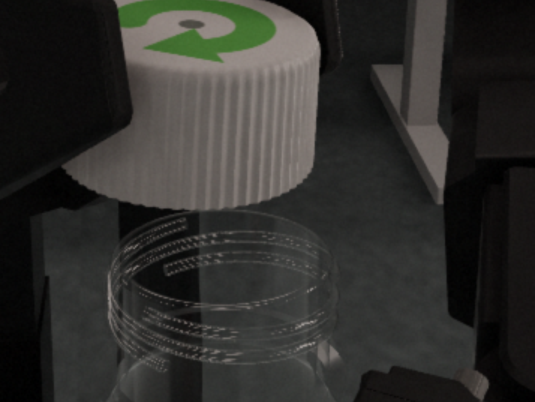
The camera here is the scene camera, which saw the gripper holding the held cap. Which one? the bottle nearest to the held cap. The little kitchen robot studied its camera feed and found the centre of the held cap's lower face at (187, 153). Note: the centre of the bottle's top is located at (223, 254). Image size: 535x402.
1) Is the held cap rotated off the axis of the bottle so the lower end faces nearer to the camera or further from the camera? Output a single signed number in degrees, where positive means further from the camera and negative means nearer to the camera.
1
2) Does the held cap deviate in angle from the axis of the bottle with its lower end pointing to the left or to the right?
Left
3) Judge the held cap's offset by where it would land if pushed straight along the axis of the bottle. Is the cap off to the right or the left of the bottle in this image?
The left
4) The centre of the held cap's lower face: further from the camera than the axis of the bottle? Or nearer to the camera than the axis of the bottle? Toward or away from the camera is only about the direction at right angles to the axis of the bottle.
Further
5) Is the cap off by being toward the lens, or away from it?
Away from the lens, 7.7 mm.
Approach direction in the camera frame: [-0.06, 0.91, 0.40]
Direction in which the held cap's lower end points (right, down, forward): [-0.09, 0.90, 0.42]
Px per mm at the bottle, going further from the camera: 3.7
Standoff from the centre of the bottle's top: 10.2 mm
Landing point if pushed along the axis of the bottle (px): (187, 226)
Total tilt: 2°
